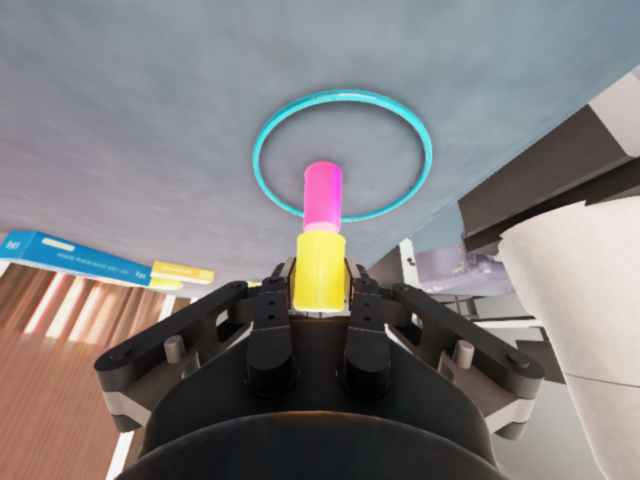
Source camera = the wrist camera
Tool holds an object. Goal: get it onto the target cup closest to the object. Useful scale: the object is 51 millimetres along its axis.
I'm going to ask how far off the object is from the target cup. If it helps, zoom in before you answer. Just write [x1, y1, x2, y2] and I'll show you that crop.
[220, 200, 380, 360]
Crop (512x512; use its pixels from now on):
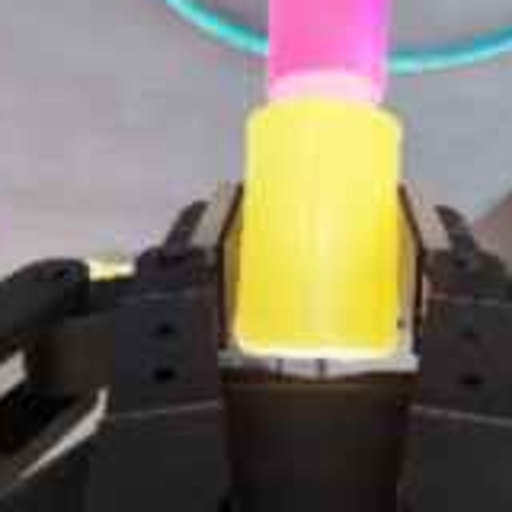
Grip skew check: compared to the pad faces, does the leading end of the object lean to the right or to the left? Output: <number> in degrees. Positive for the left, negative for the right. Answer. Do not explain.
-1
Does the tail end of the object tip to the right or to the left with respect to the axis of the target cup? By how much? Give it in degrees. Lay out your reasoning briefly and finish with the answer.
Leading end at [323, 130]
50 mm back along its center line: [315, 346]
If it were straight, that would be at [315, 346]
The difference has a component of 0.4 px to the left
At about 4.7 px/mm, that's 0.4 / 4.7 = 0.1 mm
Its tail end leans asin(0.1 / 50) = 0° that way
So: 0°
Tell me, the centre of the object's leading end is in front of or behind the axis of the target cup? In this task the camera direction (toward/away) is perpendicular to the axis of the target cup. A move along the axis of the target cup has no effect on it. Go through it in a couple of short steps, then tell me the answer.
Leading end at [323, 130], target cup at [325, 99]
Gap along the axis ≈ 6.1 mm
Pushed straight on, it lands at [324, 107]
Its miss has a component of 8.4 px away from the viewer
Scale that way ≈ 1.8 px/mm
Offset = 8.4 / 1.8 = 4.7 mm
So: behind
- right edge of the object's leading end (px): [400, 133]
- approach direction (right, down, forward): [0.03, -0.91, 0.40]
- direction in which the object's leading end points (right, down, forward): [0.04, -0.92, 0.39]
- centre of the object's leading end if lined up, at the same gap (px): [324, 122]
